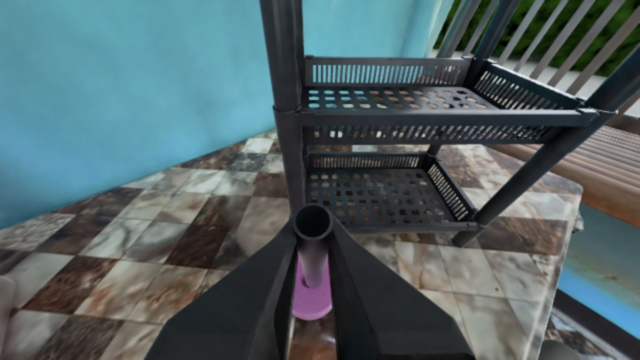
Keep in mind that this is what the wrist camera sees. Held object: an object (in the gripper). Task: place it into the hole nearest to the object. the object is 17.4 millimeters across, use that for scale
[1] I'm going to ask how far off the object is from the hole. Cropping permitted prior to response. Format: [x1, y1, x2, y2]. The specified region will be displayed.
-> [260, 230, 370, 340]
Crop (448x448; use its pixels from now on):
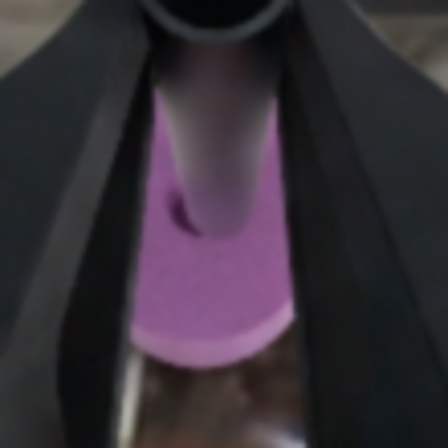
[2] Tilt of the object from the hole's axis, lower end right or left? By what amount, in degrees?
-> 0°
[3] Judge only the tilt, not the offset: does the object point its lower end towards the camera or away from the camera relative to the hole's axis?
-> Away
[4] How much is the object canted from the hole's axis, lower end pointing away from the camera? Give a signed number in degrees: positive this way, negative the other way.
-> +9
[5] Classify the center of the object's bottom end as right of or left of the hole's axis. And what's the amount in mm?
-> Right, 4.6 mm
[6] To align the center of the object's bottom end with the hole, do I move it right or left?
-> Left
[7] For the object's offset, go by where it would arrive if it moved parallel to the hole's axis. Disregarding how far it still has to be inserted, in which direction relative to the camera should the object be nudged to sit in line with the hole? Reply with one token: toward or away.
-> away
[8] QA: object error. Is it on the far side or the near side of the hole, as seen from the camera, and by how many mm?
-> Near side, 13.0 mm
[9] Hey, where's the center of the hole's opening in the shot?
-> (203, 194)
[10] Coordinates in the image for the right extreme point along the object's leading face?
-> (255, 197)
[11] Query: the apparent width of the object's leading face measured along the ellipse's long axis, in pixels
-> 78 px
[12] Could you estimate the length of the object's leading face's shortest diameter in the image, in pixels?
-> 70 px
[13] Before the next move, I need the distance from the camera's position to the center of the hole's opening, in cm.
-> 26.0 cm
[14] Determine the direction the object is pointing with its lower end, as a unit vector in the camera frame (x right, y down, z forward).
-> [-0.02, 0.59, 0.81]
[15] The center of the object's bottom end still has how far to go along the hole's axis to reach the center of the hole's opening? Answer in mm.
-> Can't tell exactly at this size: probably 13 to 40 mm. A closer look would help.
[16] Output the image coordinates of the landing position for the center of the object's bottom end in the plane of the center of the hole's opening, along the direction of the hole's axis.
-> (220, 242)
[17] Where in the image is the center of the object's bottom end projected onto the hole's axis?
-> (200, 148)
